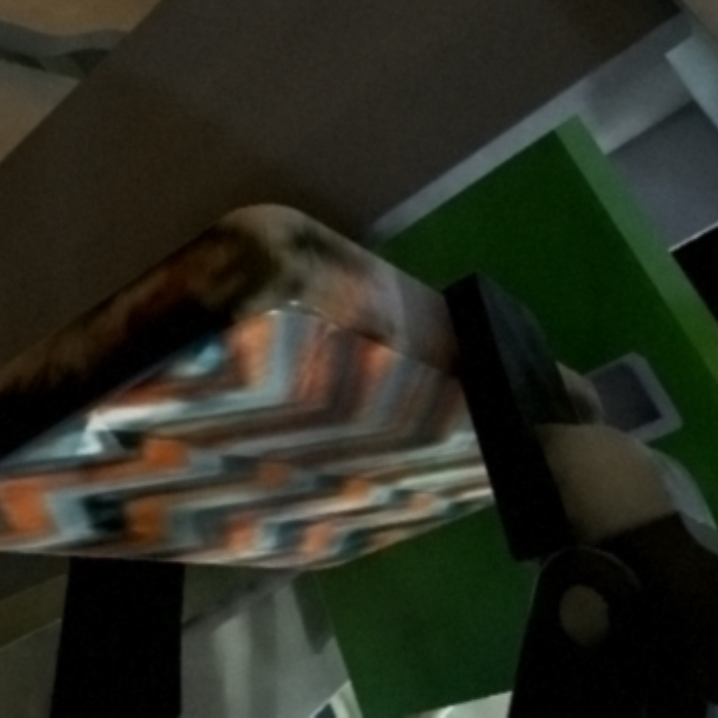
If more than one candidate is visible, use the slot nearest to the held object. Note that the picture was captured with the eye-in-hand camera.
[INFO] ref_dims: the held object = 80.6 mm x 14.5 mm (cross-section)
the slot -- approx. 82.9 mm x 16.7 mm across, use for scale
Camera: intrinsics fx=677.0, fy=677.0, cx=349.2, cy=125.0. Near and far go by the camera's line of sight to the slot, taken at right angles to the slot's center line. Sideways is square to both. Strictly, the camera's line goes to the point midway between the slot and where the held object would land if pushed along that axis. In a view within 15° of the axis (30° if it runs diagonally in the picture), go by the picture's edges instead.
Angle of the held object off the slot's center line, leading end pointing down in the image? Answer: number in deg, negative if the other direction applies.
19
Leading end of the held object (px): (454, 481)
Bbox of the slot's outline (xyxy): [385, 358, 669, 535]
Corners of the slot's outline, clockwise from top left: (385, 474), (627, 358), (669, 428), (409, 535)
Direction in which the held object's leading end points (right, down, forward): [0.60, 0.46, 0.65]
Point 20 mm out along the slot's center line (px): (471, 477)
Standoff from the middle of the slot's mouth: 28.5 mm
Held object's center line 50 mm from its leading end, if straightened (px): (306, 571)
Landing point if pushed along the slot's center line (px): (509, 448)
